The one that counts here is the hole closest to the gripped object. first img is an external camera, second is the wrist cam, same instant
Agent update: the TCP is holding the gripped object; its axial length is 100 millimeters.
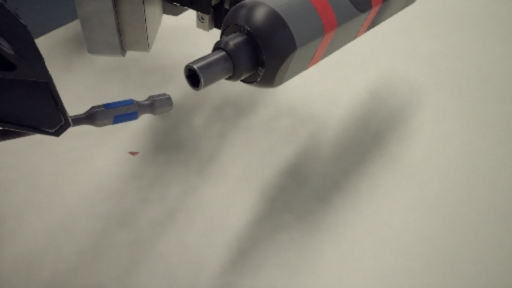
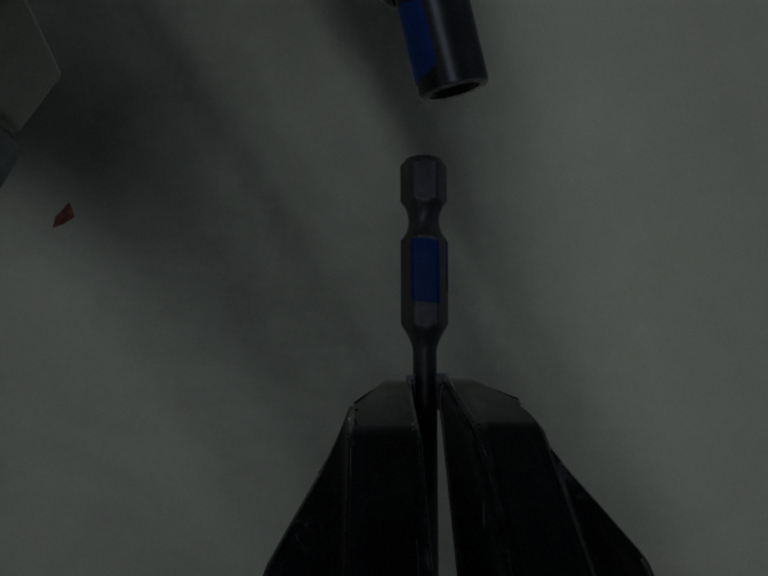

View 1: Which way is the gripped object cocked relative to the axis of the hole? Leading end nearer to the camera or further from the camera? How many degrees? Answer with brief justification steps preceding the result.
If it were straight, the gripped object would be seen about 63° from end-on
It's seen about 71° from end-on
Its rear end leans 71 - 63 = 8° further from the camera, so its leading end points nearer to the camera
Answer: 8° nearer

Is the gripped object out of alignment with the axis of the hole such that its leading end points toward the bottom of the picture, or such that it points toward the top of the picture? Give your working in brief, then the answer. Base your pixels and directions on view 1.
Leading end at (170, 102)
50 mm back along its center line: (4, 134)
If it were straight, that would be at (25, 176)
The difference has a component of 47.8 px toward the top of the picture
At about 3.71 px/mm, that's 47.8 / 3.71 = 12.9 mm
Its rear end leans asin(12.9 / 50) = 15° that way, so its leading end points toward the bottom of the picture
Answer: down

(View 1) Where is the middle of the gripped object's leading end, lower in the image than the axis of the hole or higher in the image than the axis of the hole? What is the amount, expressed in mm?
3.9 mm lower

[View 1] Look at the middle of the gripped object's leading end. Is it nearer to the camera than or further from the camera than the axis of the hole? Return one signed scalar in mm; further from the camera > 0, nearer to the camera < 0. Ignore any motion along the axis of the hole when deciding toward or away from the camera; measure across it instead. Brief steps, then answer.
View 1: leading end at (170, 102), hole at (193, 78)
View 2: leading end at (423, 159), hole at (454, 91)
Let g be the gap along the axis, d the offset away from view 1's camera, and s the offset downward in view 1
s ≈ 3.9 mm
In view 1 it looks 11.0 mm out along the axis: 0.85 g + 0.53 d - 0.01 s = 11.0
In view 2 it looks -7.0 mm across the axis (right is positive): -0.95 d + 0.31 s = -7.0
Solving: g = 7.6 mm, d = 8.6 mm
Answer: 8.6

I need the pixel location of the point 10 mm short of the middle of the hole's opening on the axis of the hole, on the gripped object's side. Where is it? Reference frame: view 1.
(169, 89)

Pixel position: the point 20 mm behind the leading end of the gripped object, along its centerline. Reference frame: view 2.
(424, 288)

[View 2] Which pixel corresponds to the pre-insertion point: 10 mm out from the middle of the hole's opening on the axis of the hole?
(470, 159)

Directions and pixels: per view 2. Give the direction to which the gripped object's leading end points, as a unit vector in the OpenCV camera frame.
[0.00, -0.99, 0.11]

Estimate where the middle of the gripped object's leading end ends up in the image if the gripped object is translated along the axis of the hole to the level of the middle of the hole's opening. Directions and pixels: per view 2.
(411, 110)

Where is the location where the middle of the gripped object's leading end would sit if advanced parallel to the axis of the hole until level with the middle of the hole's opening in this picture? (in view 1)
(186, 93)

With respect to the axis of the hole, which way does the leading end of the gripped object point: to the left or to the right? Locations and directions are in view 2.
right

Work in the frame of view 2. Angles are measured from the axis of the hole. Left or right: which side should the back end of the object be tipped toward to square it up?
Right

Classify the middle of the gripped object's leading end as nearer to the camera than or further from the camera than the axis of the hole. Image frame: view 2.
further

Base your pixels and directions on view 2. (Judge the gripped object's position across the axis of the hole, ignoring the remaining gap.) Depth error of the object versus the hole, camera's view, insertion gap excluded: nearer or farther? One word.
farther
